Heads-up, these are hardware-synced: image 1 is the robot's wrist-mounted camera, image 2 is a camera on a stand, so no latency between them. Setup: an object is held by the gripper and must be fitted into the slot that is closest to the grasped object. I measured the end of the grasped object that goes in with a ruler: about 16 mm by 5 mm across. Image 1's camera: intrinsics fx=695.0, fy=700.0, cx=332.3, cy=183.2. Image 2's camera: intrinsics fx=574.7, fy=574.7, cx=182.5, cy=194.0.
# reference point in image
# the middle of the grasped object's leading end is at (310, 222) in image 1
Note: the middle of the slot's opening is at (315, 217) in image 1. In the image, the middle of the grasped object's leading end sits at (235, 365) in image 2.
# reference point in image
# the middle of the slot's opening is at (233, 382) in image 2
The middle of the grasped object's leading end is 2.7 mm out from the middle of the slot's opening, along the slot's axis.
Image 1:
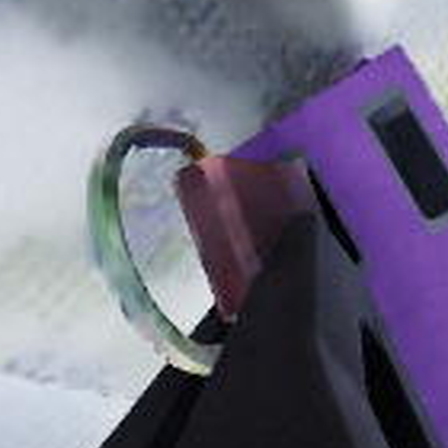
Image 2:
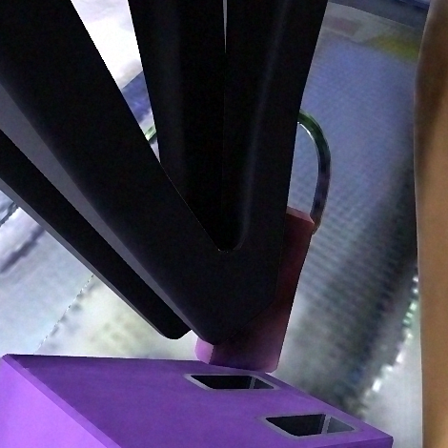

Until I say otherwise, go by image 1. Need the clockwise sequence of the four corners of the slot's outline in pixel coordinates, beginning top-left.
(269, 176), (303, 155), (363, 260), (328, 280)
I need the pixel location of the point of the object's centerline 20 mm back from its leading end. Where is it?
(251, 232)
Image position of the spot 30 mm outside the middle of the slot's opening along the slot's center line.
(239, 235)
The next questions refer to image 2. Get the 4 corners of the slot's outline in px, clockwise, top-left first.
(188, 375), (251, 375), (276, 388), (212, 389)
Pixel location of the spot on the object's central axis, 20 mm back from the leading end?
(263, 252)
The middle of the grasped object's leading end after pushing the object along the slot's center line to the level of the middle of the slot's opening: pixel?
(231, 381)
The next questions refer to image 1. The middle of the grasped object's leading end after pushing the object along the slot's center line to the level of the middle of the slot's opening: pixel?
(315, 221)
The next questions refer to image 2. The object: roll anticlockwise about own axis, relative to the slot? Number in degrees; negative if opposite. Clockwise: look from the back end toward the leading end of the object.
-8
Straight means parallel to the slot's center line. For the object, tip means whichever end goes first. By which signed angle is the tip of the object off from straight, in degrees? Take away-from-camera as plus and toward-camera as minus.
-4°
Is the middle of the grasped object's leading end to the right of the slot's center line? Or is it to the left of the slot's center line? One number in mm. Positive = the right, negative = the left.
0
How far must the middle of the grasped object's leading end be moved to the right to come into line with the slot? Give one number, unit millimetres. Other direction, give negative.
0
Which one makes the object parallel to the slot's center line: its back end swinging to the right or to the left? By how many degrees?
Right, 1°
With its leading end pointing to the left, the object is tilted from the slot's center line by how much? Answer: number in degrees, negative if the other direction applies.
-1
